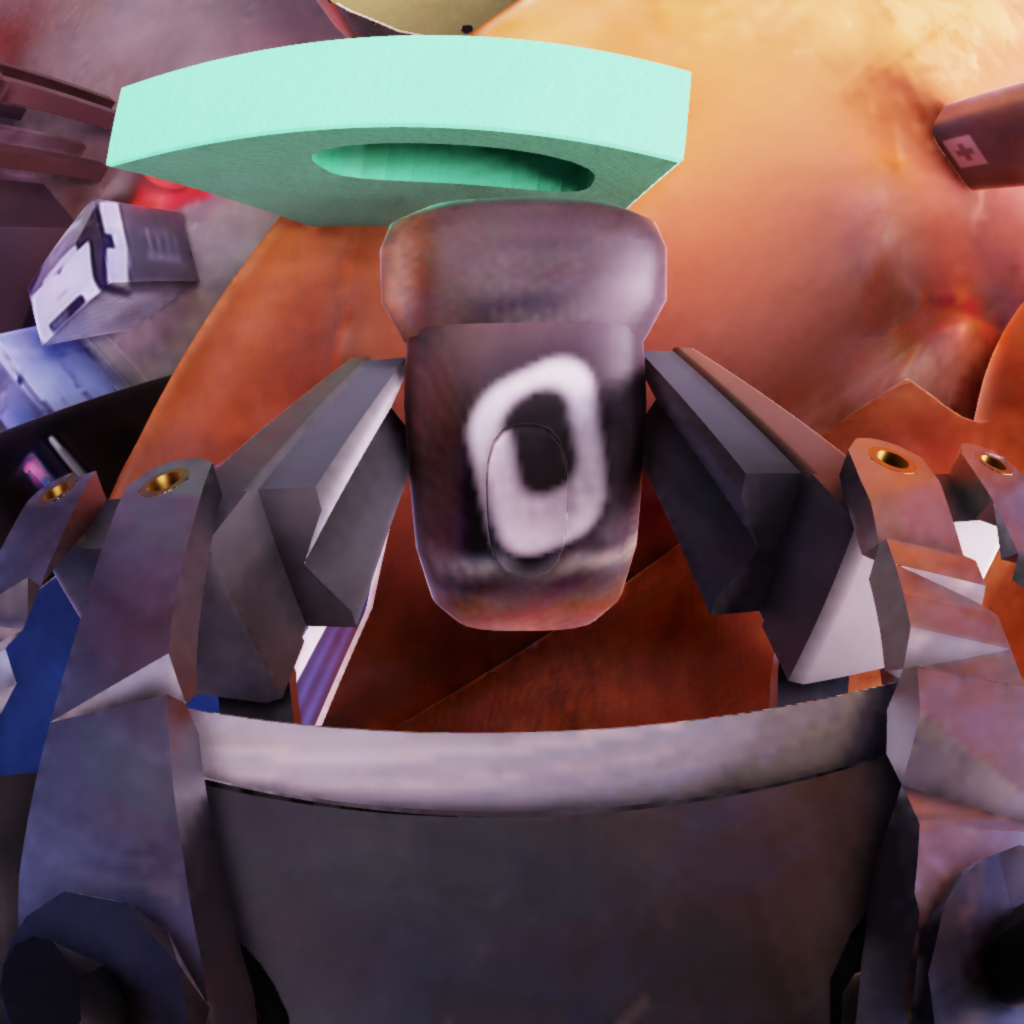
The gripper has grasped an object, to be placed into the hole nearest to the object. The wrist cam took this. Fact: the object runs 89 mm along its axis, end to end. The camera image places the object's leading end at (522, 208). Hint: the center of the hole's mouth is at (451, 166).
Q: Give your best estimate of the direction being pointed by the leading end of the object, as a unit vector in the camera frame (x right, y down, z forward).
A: [-0.02, -0.93, -0.37]

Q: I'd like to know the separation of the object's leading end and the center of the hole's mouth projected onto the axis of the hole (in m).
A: 0.0090

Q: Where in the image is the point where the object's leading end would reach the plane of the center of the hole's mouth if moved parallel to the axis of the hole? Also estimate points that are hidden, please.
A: (528, 166)

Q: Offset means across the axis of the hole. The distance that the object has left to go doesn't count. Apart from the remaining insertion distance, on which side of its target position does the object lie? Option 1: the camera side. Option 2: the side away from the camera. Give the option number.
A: 1

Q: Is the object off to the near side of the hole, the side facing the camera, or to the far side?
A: near

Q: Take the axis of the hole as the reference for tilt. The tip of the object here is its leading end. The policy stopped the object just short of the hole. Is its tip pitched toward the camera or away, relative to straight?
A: Its tip is pitched away from the camera.

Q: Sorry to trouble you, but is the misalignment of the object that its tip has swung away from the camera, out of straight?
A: Yes

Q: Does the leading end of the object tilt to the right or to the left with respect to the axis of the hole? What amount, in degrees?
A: 8° left

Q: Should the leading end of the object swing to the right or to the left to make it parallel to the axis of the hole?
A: Right
